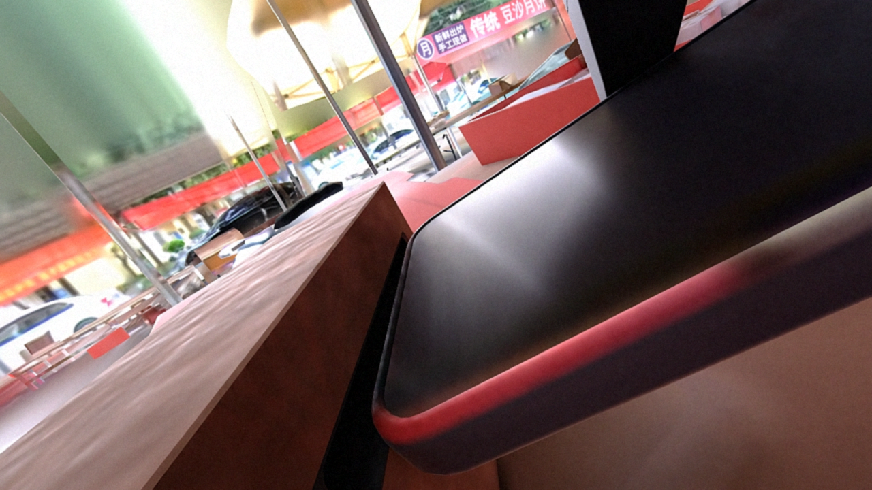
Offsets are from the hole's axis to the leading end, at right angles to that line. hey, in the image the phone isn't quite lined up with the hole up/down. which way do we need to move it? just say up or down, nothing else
down
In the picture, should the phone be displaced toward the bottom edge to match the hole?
Yes
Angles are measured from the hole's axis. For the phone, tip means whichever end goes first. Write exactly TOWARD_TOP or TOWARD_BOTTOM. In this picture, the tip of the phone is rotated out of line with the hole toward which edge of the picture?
TOWARD_BOTTOM
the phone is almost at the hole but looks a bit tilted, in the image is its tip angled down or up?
its tip is angled down.
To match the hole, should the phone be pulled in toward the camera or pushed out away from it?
Pulled in
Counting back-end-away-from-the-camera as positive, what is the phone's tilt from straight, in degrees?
-5 degrees
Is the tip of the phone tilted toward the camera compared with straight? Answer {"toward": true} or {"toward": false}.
{"toward": false}
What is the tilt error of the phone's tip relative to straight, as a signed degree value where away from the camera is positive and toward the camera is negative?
+5°
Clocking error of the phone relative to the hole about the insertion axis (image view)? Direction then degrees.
CCW 2 deg
